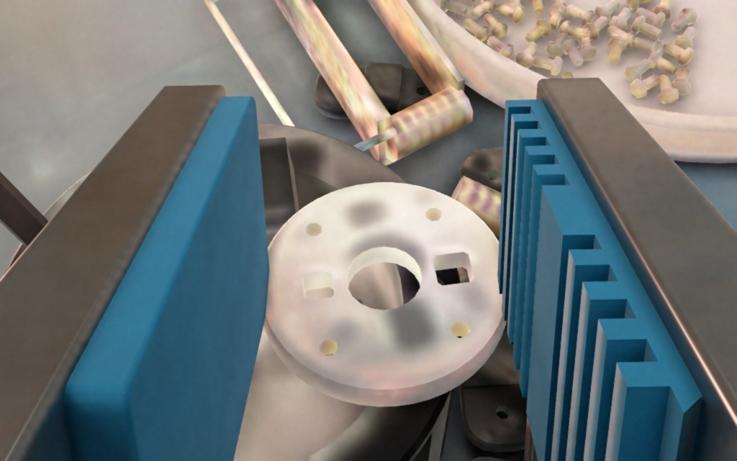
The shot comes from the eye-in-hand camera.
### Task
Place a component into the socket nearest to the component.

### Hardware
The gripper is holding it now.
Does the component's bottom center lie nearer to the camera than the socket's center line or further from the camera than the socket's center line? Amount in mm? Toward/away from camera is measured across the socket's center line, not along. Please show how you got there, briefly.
Bottom at (384, 292), socket at (225, 305)
Gap along the axis ≈ 2.8 mm
Pushed straight in, it lands at (384, 304)
Its miss has a component of 27.1 px nearer to the camera
Scale that way ≈ 8.37 px/mm
Offset = 27.1 / 8.37 = 3.2 mm
Answer: Nearer, 3.2 mm
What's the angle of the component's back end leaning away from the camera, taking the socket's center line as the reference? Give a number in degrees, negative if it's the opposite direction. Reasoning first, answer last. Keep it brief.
Bottom at (384, 292)
10 mm back along its center line: (382, 235)
If it were straight, that would be at (384, 242)
The difference has a component of 7.9 px further from the camera
At about 9.14 px/mm, that's 7.9 / 9.14 = 0.9 mm
Its back end leans asin(0.9 / 10) = 5° that way, so its bottom points nearer to the camera
Answer: 5
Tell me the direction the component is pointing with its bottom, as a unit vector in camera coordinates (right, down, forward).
[0.03, 0.60, 0.80]
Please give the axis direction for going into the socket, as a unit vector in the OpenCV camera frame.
[0.02, 0.53, 0.85]
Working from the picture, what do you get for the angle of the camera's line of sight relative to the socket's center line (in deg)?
29°
